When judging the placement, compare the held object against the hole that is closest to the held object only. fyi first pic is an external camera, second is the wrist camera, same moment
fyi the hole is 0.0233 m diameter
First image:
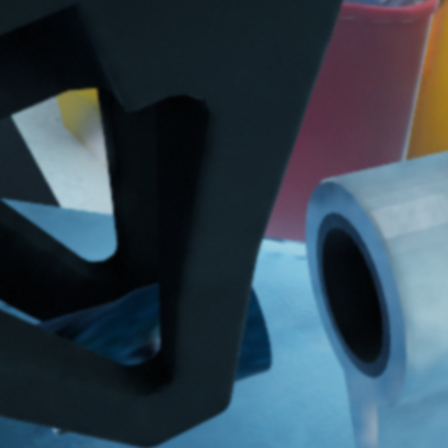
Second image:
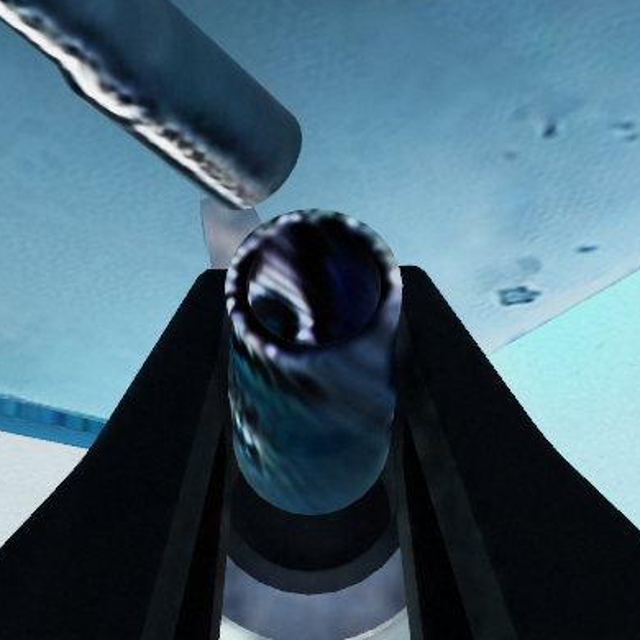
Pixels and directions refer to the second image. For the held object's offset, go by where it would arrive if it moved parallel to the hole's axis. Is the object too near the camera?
Yes

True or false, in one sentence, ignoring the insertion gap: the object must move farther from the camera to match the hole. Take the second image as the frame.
True, it must move farther from the camera.

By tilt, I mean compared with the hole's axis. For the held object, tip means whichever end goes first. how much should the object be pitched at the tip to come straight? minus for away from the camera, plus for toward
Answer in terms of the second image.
-2°

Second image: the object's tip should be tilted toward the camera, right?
no

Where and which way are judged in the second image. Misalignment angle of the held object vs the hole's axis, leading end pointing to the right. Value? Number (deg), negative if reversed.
1
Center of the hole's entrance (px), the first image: [350, 296]
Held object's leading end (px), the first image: [251, 316]
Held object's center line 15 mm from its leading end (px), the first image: [158, 345]
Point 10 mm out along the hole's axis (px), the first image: [295, 312]
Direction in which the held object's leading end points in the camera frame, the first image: [0.90, -0.31, 0.30]
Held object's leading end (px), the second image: [311, 433]
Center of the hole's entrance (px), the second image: [310, 470]
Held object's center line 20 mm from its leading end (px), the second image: [313, 347]
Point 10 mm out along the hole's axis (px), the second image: [312, 440]
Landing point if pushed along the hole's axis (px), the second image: [309, 489]
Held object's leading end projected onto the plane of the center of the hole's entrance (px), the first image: [351, 287]
